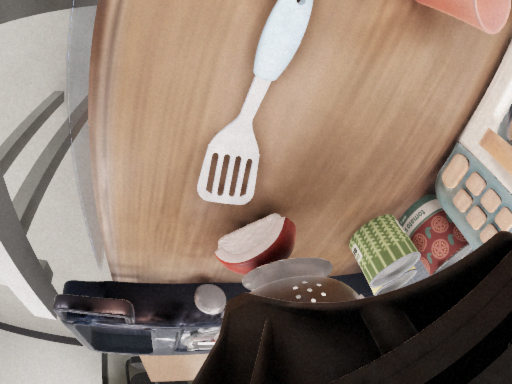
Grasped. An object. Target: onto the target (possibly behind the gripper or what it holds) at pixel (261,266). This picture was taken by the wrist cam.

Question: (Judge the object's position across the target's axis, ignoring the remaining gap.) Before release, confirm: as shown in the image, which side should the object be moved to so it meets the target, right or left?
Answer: Left
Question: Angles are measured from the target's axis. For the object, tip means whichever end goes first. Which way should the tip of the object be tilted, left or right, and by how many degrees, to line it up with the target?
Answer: Left, 8 degrees
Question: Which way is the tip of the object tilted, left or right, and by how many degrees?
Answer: Right, 8 degrees
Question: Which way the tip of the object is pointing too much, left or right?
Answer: It points too much to the right.
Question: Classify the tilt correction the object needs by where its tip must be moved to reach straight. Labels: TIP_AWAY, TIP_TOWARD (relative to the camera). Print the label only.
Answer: TIP_AWAY
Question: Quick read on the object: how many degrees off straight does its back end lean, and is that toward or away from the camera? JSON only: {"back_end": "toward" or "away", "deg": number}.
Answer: {"back_end": "away", "deg": 3}
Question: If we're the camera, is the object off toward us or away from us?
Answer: away from us
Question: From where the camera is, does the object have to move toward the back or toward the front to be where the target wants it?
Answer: front
